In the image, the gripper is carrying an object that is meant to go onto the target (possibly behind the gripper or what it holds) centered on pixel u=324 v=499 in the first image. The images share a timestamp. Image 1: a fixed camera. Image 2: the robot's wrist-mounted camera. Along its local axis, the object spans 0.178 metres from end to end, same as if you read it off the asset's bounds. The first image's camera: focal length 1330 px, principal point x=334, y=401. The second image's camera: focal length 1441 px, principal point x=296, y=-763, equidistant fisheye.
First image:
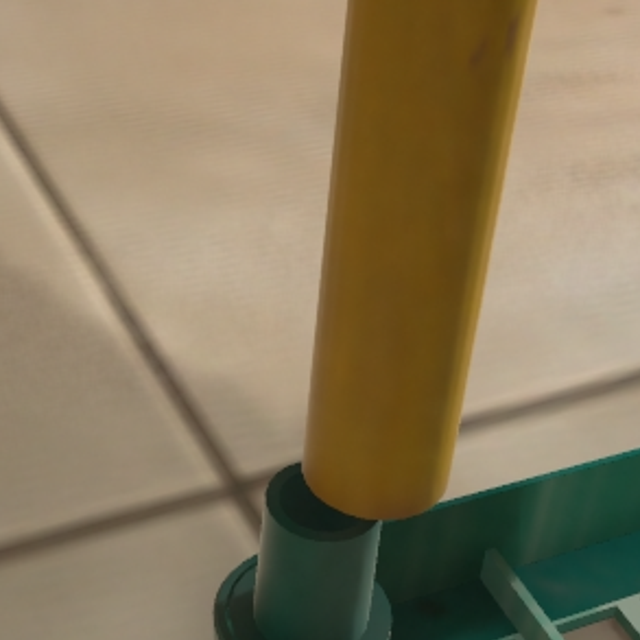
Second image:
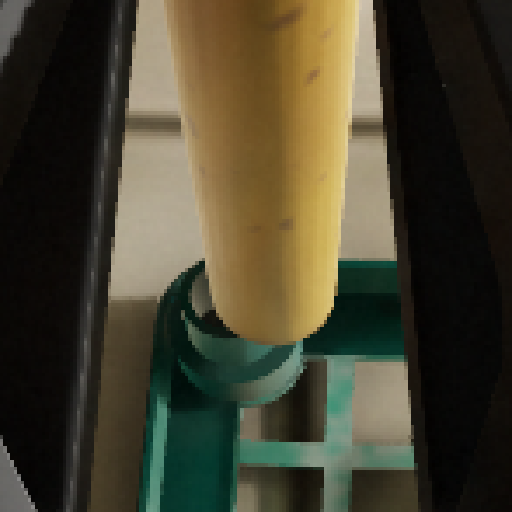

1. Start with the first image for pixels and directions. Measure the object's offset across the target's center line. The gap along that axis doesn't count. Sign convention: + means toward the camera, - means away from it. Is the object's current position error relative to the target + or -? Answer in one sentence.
The error is -.
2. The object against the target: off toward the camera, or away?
away
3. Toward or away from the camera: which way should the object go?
Toward the camera
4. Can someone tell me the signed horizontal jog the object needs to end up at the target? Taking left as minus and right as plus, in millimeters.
-6.1 mm
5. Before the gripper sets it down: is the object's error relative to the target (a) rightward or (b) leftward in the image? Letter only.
a
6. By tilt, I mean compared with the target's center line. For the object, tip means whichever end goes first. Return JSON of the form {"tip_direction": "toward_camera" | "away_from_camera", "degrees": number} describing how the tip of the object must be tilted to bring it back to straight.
{"tip_direction": "away_from_camera", "degrees": 2}
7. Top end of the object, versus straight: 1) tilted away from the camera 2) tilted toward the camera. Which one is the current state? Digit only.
1
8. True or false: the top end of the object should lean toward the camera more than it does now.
True
